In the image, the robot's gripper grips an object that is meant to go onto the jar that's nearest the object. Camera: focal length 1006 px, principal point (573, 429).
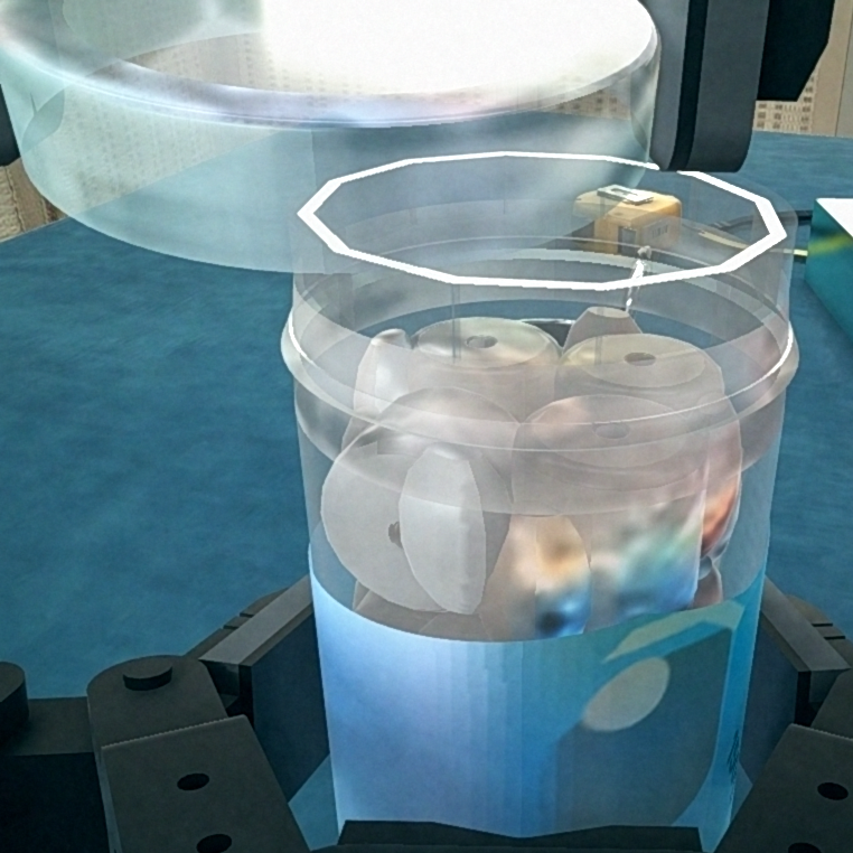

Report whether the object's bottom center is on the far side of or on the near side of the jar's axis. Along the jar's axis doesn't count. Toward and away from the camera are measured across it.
Near side

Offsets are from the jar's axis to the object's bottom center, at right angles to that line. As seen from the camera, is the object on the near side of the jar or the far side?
near

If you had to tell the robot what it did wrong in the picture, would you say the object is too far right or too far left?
I'd say it's too far left.

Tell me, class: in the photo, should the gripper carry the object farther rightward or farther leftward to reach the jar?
It should carry it farther rightward.

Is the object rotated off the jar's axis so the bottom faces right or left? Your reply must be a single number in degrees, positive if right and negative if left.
-1.9

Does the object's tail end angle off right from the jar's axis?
Yes

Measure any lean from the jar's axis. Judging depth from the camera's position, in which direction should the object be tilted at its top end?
Away from the camera's position

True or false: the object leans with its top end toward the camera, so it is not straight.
True
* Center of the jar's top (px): (551, 203)
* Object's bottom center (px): (351, 123)
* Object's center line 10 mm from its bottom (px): (344, 11)
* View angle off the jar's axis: 74.3 deg
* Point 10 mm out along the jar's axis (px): (552, 103)
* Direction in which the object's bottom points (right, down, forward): [-0.08, 0.78, 0.62]
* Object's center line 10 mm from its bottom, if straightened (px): (342, 7)
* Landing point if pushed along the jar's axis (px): (359, 218)
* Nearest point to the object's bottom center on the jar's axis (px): (552, 113)
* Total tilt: 10.5 deg
